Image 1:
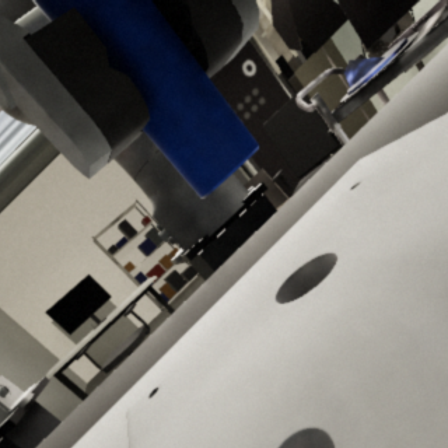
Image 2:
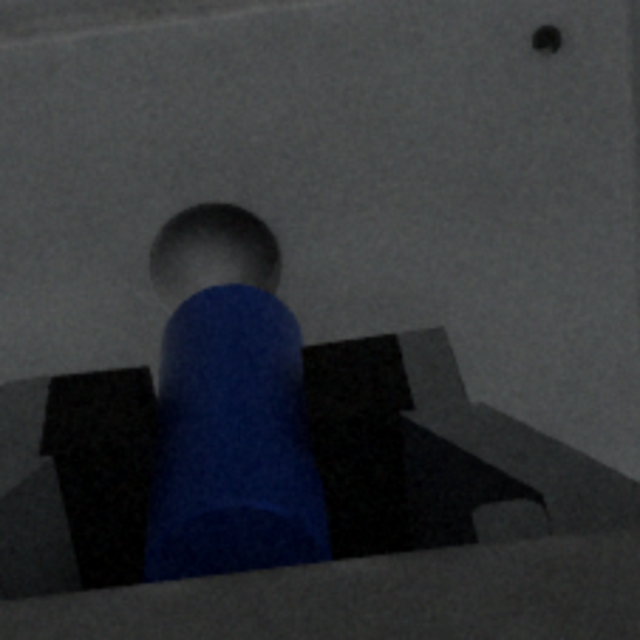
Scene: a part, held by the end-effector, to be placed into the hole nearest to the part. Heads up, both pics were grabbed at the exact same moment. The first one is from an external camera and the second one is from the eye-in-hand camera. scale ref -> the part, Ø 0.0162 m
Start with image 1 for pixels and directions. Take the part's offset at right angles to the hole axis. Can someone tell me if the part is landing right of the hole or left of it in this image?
It's landing right of it.

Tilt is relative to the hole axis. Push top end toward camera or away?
away

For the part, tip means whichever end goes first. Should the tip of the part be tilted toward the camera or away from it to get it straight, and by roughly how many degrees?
Toward the camera, 2°
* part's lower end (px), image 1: (230, 174)
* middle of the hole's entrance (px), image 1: (304, 277)
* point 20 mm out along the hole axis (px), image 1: (250, 210)
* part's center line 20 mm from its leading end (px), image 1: (164, 91)
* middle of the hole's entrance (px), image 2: (215, 267)
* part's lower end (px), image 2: (232, 348)
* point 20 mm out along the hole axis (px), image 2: (217, 321)
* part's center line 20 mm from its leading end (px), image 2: (235, 428)
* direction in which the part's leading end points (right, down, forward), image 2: [-0.03, -0.40, 0.91]
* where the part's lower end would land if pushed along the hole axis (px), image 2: (228, 268)
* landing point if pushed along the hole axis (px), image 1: (310, 272)

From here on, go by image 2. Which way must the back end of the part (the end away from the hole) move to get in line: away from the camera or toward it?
Toward it

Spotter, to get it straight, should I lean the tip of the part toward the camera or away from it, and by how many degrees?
Away from the camera, 2°
